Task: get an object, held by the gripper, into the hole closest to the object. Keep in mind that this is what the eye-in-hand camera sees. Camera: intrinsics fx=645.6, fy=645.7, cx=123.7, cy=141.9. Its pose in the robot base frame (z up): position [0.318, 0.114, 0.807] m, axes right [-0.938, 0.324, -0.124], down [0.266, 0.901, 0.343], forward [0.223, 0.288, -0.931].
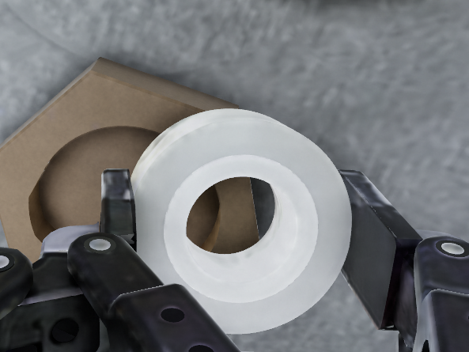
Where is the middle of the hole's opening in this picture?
(122, 213)

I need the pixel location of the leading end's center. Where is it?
(221, 207)

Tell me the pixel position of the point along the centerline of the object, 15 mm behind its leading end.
(232, 224)

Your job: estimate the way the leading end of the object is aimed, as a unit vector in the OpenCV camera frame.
[-0.03, -0.18, 0.98]

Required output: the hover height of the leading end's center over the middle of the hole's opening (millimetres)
10 mm

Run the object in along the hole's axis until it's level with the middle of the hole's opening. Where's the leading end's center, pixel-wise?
(221, 191)

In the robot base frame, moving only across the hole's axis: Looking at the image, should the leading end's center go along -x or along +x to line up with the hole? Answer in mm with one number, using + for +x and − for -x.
29

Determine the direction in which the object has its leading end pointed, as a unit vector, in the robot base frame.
[0.20, 0.12, -0.97]

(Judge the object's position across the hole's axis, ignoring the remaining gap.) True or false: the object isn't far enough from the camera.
True

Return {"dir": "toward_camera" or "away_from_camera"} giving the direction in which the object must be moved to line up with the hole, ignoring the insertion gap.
{"dir": "away_from_camera"}

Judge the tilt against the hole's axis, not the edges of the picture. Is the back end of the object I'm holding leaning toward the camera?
Yes.

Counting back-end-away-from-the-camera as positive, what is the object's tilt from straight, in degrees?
-11 degrees

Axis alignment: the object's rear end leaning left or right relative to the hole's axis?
right

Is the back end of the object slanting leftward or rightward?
It slants rightward.

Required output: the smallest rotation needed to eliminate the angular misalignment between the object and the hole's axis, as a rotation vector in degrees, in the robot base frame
[-7, 11, 0]
